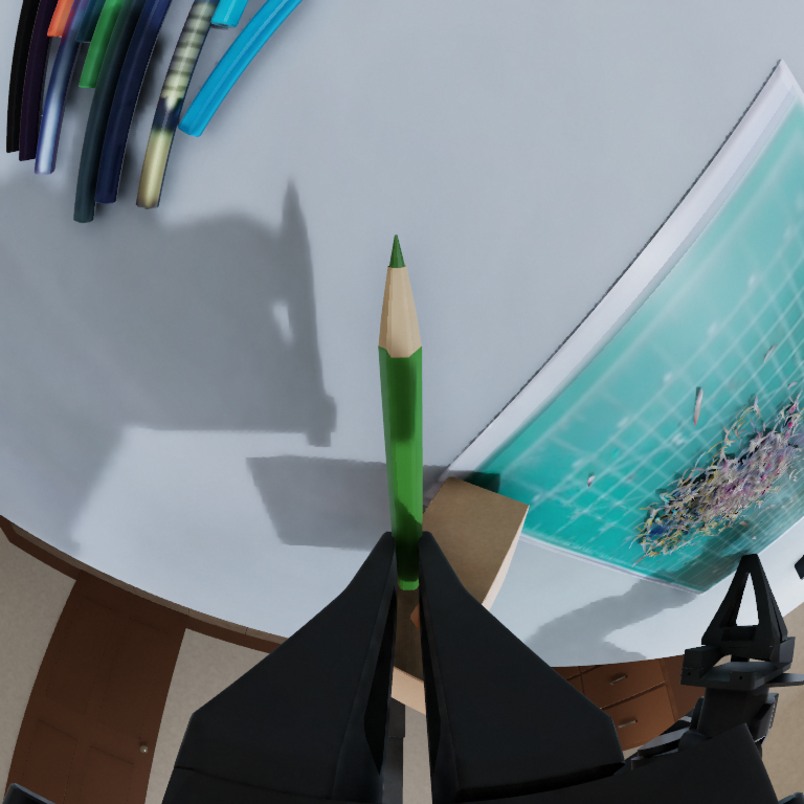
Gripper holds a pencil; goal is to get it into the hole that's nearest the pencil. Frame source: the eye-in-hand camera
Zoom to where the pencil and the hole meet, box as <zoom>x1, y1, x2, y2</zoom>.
<zoom>320, 500, 490, 670</zoom>
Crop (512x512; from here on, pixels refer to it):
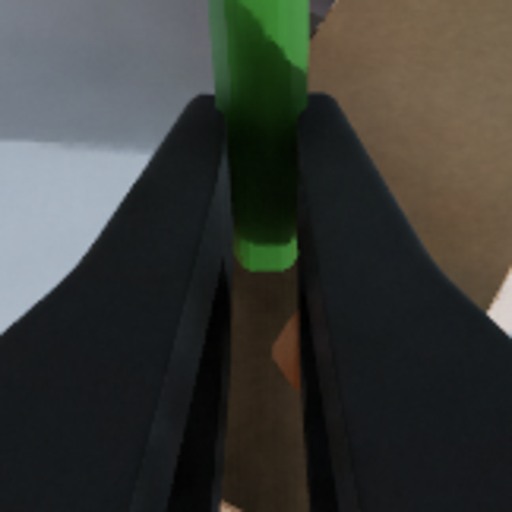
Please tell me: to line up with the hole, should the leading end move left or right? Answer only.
Right
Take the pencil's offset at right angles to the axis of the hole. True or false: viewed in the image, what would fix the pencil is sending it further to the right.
True
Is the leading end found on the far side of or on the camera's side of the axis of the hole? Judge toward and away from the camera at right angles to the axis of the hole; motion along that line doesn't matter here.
Far side
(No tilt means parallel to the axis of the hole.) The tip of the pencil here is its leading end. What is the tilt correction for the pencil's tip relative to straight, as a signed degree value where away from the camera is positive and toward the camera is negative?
+4.2°
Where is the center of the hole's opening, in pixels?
x=326, y=350
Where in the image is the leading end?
x=267, y=242
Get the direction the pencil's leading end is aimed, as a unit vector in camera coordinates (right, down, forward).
[0.03, 0.84, 0.53]
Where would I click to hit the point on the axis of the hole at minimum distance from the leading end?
x=328, y=315
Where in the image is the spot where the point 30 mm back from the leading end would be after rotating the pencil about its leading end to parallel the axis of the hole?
x=259, y=71
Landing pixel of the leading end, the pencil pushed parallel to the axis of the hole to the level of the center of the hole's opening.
x=268, y=281
